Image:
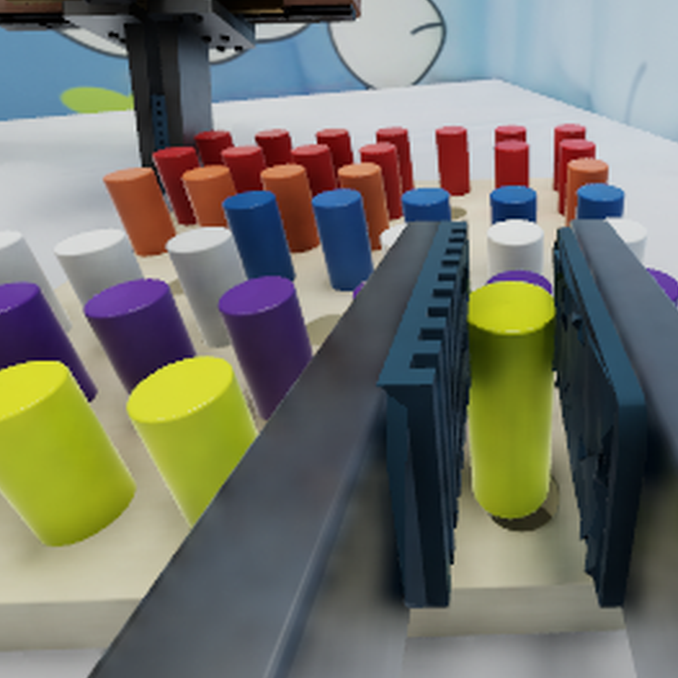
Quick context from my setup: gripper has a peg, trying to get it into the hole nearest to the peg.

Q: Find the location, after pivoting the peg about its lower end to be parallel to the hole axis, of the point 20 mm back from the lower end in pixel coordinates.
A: (509, 406)

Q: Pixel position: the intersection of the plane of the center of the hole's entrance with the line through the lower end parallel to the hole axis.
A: (511, 485)

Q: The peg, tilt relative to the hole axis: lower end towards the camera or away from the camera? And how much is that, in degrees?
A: 1° towards

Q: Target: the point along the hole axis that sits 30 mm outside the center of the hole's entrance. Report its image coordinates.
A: (520, 370)

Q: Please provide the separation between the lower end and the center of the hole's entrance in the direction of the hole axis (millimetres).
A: 0.4

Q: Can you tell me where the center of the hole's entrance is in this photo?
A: (521, 494)

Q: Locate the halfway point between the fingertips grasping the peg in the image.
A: (508, 293)

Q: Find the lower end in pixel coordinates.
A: (510, 484)

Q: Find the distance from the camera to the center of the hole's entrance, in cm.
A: 10.0 cm

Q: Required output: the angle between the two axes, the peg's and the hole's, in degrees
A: 1
